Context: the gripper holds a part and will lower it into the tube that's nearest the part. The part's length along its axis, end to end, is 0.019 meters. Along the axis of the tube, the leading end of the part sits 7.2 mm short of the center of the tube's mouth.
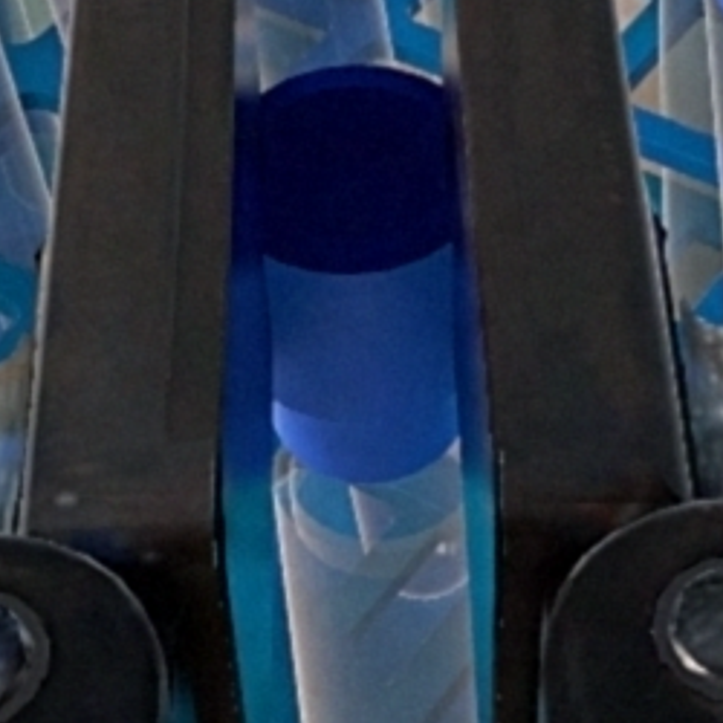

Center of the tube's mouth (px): [382, 469]
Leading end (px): [371, 414]
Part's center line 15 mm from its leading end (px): [356, 219]
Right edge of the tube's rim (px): [475, 460]
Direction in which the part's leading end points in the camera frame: [0.03, 0.69, 0.73]
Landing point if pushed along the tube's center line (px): [379, 507]
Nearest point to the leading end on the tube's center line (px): [374, 375]
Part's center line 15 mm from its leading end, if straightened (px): [353, 195]
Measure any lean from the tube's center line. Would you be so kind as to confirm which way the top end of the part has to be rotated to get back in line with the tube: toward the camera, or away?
Away
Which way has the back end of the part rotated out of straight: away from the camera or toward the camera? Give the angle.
Toward the camera, 6°
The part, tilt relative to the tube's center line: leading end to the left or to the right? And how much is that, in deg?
0 deg
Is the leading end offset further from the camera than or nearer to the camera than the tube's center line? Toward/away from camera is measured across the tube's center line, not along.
Nearer
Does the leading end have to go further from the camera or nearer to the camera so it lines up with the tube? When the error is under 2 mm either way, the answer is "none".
Further
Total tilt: 6 deg
